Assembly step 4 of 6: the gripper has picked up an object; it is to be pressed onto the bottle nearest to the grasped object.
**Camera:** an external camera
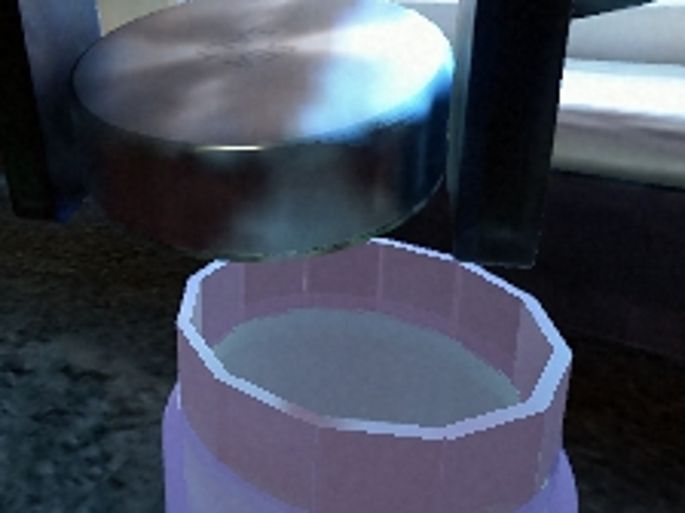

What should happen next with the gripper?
Tilt the object's top 3 degrees right and 14 degrees away from the camera, pivoting on its bottom. Move the object 11.9 mm right and 16.2 mm toward the camera. Then slide it straight on.
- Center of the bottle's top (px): (357, 310)
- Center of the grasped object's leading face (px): (254, 149)
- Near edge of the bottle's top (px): (373, 435)
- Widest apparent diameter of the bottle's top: 392 px
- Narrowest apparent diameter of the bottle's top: 195 px
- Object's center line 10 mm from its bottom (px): (249, 79)
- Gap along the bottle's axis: 12.7 mm
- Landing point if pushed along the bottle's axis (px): (255, 239)
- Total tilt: 15 degrees
